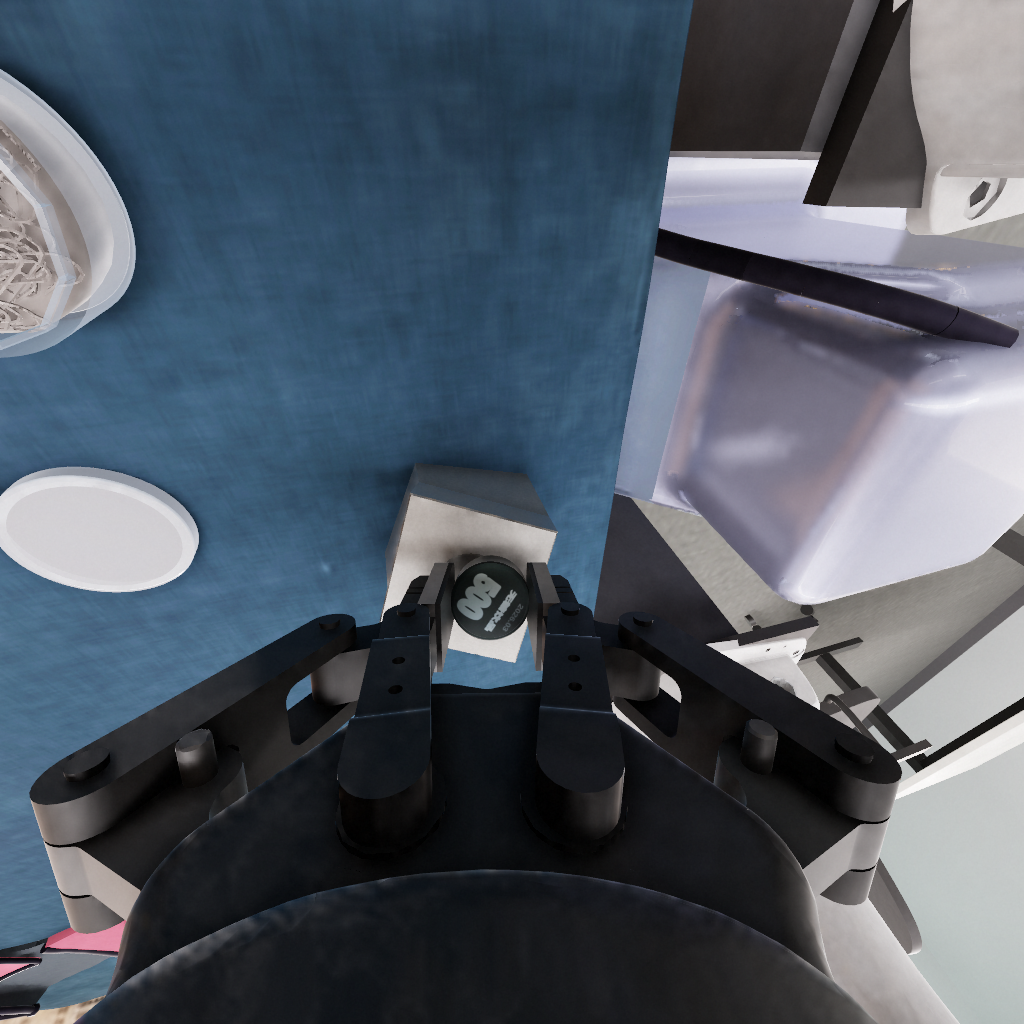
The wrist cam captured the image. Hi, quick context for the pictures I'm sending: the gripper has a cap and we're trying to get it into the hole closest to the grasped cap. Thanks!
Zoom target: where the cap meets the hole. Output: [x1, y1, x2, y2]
[390, 530, 570, 710]
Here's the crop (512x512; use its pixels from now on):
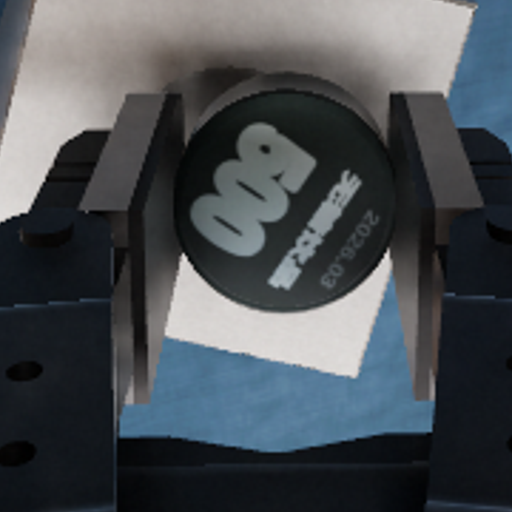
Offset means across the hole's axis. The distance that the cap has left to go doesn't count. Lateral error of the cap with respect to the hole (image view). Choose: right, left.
Right
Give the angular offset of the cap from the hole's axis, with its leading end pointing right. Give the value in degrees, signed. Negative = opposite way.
+2
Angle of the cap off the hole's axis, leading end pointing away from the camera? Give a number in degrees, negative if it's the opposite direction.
+11
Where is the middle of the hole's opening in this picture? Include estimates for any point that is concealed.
(229, 166)
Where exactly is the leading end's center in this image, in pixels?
(286, 174)
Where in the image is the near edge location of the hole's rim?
(230, 66)
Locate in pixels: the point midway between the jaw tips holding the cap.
(285, 182)
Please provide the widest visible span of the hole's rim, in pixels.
212
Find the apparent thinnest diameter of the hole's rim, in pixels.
195
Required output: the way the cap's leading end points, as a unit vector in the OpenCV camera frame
[-0.04, -0.05, 1.00]
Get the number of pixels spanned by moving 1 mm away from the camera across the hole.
6.7
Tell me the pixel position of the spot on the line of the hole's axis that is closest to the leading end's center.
(228, 176)
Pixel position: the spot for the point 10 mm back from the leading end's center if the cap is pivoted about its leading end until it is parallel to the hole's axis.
(287, 208)
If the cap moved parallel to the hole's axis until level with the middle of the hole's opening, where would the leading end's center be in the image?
(286, 164)
